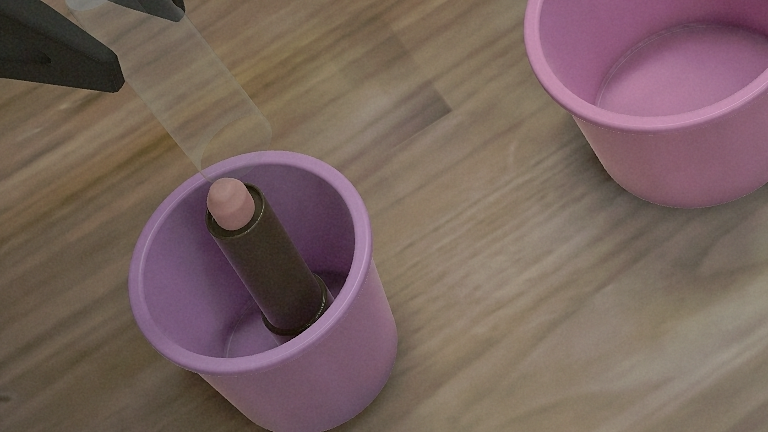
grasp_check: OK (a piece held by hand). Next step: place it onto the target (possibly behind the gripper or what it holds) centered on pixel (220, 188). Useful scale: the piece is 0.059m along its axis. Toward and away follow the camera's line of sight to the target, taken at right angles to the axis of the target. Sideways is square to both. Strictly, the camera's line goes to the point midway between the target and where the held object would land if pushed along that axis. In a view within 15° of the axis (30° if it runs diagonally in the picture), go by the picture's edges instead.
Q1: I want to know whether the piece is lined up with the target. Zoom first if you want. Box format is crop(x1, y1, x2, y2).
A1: crop(120, 50, 300, 230)
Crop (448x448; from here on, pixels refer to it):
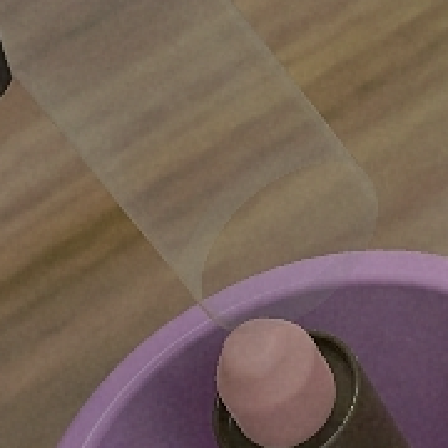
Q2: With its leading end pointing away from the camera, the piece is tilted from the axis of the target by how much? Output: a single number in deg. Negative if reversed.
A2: -12
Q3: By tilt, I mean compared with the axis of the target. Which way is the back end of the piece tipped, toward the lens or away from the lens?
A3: Away from the lens
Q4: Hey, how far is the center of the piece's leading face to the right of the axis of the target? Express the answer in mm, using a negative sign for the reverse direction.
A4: 8.0
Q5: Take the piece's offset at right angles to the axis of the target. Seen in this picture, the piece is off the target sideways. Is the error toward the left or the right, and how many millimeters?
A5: Toward the right, 8.0 mm
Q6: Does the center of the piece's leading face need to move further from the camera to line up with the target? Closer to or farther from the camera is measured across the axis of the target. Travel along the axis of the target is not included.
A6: No
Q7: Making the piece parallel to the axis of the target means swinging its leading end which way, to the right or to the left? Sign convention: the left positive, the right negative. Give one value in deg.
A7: 5
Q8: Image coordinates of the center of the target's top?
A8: (250, 343)
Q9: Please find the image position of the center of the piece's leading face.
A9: (288, 246)
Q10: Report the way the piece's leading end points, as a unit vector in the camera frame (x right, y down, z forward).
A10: [0.45, 0.59, 0.67]
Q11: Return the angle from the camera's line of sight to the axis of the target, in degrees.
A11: 39°
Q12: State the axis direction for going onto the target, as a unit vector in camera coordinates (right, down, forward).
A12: [0.29, 0.52, 0.80]
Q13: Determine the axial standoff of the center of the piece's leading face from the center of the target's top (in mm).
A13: 6.6 mm
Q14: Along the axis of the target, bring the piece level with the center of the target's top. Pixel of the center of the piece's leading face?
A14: (312, 284)
